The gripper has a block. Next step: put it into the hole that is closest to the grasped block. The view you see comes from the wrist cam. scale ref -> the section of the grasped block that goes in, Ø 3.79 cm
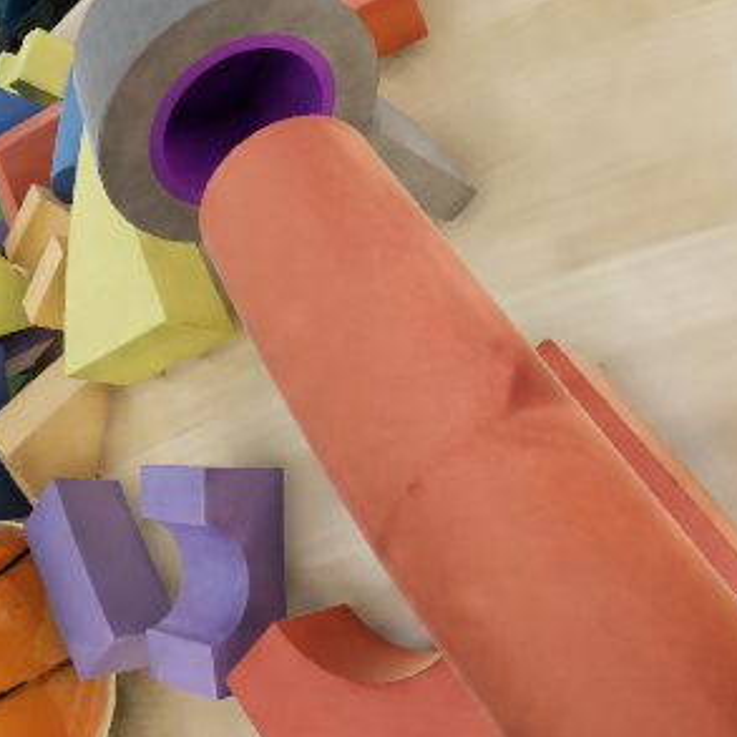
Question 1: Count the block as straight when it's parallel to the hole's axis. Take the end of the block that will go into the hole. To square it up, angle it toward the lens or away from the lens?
Toward the lens
